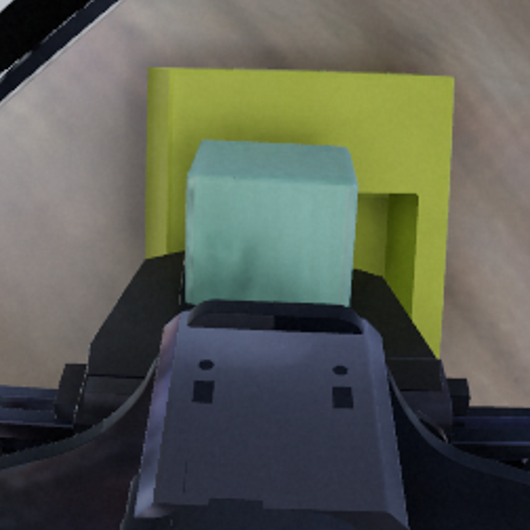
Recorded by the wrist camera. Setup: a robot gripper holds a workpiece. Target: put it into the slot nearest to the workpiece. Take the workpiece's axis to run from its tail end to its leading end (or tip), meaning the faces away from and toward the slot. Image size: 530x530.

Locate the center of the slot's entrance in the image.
(343, 338)
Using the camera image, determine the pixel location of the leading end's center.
(268, 290)
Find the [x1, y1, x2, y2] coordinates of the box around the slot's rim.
[269, 192, 418, 480]
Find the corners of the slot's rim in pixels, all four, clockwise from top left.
(277, 193), (418, 192), (403, 467), (269, 480)
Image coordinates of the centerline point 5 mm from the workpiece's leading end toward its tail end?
(268, 299)
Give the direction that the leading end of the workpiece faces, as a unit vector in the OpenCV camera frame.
[-0.01, -0.29, 0.96]
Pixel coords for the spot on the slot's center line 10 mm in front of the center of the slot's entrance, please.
(358, 351)
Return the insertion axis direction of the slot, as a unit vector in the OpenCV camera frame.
[-0.28, -0.17, 0.95]
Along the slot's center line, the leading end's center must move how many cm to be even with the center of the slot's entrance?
1.0 cm
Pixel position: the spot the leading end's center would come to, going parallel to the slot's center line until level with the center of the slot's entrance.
(256, 280)
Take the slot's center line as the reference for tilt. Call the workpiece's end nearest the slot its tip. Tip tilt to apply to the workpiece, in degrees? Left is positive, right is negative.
+15.4°
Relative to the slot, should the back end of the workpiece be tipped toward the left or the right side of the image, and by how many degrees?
Toward the right side, 15.4 degrees
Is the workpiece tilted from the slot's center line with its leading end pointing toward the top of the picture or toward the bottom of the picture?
Up
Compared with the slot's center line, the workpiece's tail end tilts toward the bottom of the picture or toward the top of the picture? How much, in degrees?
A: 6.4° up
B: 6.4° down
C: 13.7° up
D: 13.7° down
B
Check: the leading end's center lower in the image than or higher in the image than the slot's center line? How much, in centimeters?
Higher, 1.4 cm
